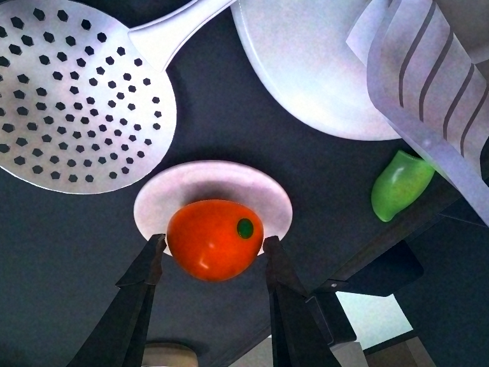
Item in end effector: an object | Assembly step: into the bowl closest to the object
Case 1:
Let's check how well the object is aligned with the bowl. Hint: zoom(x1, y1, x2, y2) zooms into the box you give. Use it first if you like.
zoom(100, 127, 340, 367)
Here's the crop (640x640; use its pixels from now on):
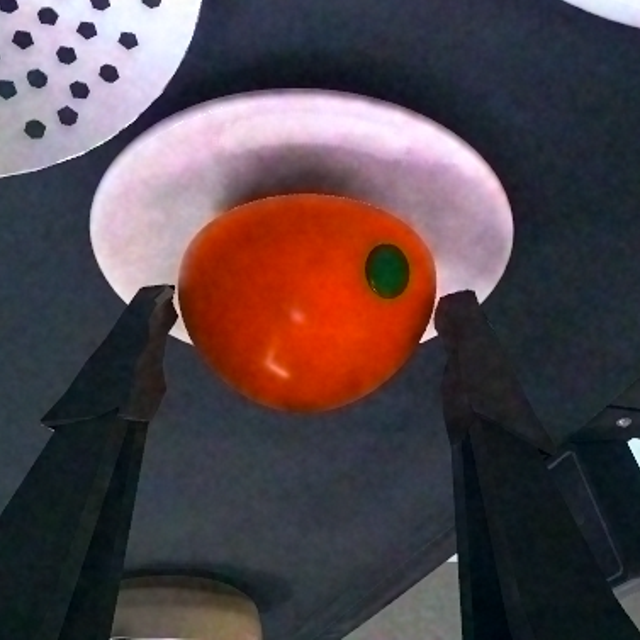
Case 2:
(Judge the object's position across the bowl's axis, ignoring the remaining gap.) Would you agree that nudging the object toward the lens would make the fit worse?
Yes
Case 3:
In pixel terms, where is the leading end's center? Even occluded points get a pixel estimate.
[310, 282]
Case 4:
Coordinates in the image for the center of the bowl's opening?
[307, 262]
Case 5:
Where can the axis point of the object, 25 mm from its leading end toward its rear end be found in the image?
[305, 384]
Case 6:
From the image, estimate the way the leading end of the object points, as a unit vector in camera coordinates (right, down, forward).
[-0.05, -0.65, 0.76]
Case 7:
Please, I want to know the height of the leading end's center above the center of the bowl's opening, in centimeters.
0.85 cm
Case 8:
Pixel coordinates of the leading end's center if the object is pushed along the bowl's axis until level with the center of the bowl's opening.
[311, 253]
